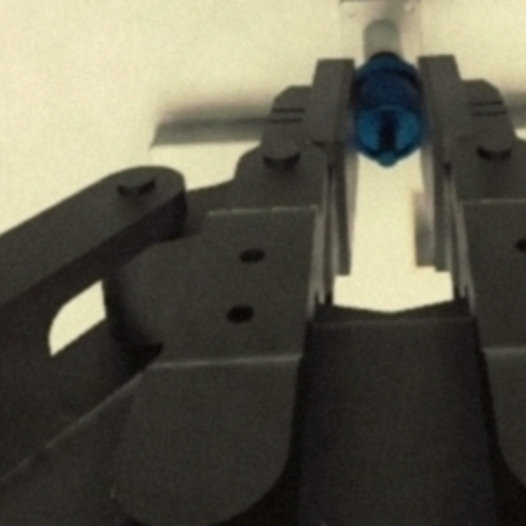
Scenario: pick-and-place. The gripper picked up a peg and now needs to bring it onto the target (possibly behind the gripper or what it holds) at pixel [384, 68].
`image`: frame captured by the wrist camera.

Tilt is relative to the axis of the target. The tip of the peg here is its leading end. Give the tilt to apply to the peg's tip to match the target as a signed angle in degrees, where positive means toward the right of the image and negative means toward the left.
-2°

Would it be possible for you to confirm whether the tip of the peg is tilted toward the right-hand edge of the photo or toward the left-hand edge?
It is tilted toward the right-hand edge.

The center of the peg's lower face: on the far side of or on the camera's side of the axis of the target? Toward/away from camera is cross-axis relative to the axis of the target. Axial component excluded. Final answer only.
far side

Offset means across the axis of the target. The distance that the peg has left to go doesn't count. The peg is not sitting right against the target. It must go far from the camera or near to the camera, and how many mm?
Near to the camera, by 2.0 mm.

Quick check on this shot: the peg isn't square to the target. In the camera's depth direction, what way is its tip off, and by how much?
Toward the camera, 9°

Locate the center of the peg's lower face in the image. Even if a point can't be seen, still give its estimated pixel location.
[387, 84]

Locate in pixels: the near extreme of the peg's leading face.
[384, 54]

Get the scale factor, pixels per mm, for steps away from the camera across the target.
4.6

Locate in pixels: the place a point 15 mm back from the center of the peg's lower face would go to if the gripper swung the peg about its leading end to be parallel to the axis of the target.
[390, 123]

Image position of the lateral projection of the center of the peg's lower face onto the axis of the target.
[385, 75]

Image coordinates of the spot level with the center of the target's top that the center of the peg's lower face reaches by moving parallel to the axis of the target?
[386, 77]
